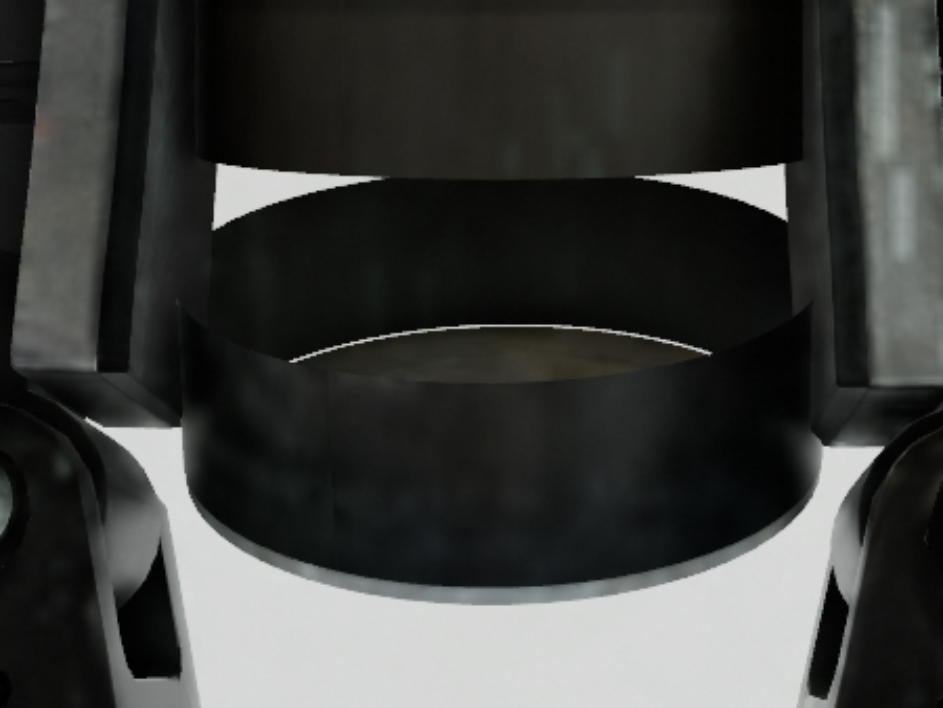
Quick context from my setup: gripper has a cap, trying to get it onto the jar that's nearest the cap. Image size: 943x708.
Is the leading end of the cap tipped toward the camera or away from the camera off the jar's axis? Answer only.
Toward

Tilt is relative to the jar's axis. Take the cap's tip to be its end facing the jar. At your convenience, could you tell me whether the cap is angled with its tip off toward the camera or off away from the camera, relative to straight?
Toward

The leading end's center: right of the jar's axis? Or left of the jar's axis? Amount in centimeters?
0.1 cm left

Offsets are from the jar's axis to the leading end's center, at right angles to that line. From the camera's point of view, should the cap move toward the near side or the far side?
Toward the far side.

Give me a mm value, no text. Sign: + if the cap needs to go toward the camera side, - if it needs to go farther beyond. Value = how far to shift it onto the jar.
-4
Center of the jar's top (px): (506, 151)
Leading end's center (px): (498, 260)
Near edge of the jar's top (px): (507, 180)
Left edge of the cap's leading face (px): (175, 265)
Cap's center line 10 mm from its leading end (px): (501, 410)
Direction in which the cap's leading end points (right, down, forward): [-0.02, -0.98, -0.20]
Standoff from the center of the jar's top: 0.7 cm
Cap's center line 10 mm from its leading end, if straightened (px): (500, 419)
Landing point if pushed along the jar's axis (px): (497, 156)
